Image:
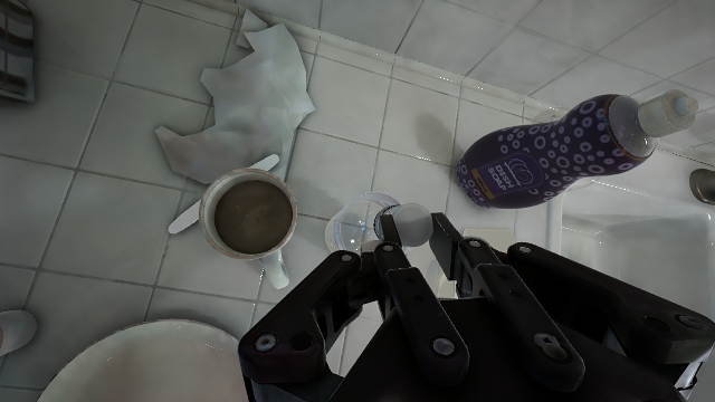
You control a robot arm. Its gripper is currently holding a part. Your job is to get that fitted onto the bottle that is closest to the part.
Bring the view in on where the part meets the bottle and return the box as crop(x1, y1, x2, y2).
crop(350, 170, 470, 290)
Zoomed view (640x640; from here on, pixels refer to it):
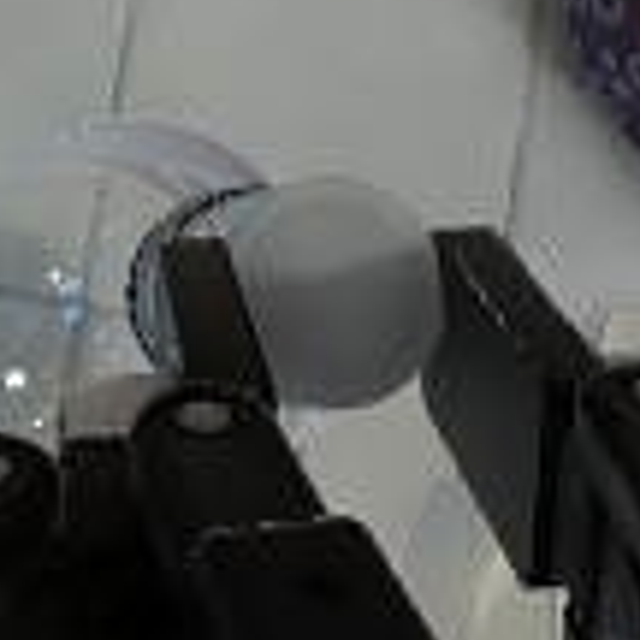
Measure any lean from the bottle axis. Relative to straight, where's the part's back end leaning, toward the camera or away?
It's leaning toward the camera.
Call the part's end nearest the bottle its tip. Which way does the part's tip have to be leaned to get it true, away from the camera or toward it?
Toward
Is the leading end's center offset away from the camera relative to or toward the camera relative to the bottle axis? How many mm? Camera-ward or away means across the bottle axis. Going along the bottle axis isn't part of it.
0.0 mm
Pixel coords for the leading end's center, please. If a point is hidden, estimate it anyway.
(308, 297)
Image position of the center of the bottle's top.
(268, 287)
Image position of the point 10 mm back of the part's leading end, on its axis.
(327, 293)
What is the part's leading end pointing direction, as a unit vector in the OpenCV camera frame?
[-0.03, 0.13, 0.99]
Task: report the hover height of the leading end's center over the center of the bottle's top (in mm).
11.6 mm
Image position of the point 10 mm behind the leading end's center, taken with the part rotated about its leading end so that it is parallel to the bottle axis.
(343, 290)
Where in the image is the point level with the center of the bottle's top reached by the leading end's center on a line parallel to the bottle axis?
(272, 304)
